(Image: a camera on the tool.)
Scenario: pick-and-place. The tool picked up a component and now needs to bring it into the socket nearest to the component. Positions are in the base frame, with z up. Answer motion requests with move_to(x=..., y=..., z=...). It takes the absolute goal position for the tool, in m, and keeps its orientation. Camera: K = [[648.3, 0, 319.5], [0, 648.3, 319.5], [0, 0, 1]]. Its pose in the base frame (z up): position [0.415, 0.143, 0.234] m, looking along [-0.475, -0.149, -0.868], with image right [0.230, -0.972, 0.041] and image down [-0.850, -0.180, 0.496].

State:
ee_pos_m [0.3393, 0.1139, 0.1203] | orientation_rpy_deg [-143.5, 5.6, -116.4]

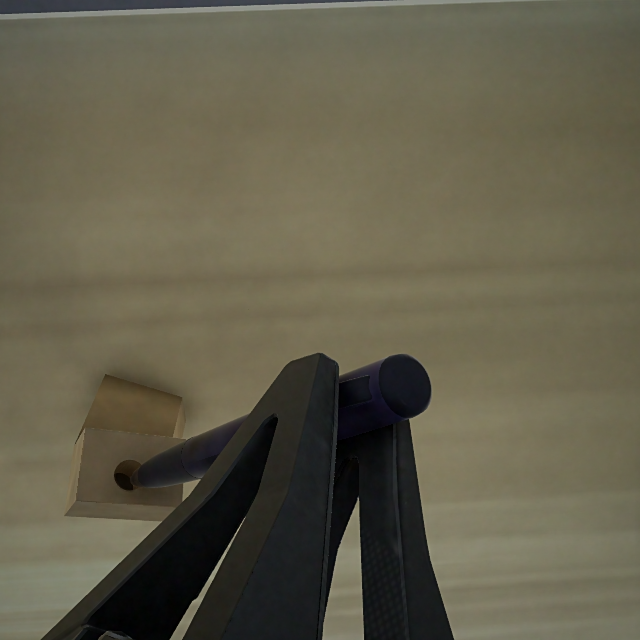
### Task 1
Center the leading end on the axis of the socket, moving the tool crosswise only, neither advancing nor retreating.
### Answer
move_to(x=0.3404, y=0.1159, z=0.1194)
